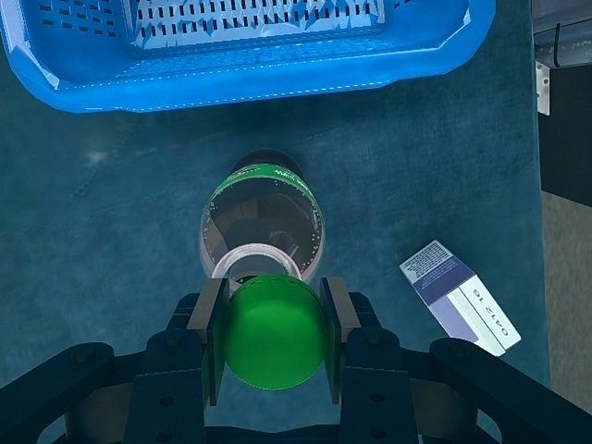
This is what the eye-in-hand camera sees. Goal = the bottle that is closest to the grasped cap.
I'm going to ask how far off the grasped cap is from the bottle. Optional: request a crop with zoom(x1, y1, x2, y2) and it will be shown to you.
zoom(180, 180, 390, 390)
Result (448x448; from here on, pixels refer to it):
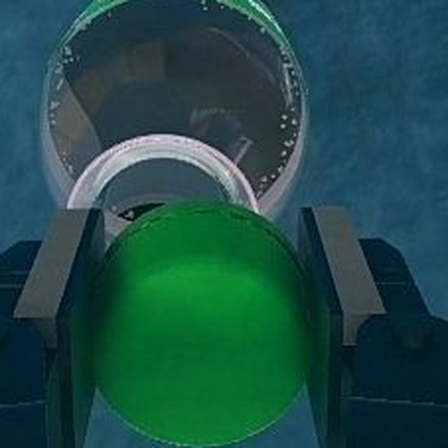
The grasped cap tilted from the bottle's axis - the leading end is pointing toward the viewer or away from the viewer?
Toward
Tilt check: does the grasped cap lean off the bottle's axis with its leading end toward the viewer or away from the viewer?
Toward
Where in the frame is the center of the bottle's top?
(158, 269)
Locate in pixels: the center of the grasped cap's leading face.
(200, 292)
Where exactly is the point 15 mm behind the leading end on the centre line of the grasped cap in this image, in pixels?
(201, 352)
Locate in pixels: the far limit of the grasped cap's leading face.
(194, 381)
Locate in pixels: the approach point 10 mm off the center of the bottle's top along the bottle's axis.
(155, 297)
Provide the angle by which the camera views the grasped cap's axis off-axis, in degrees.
31 degrees
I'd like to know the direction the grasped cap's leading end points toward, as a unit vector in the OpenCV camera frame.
[-0.05, -0.34, 0.94]
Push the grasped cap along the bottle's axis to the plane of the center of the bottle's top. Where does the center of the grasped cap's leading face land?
(201, 268)
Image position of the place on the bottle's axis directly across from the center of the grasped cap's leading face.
(155, 293)
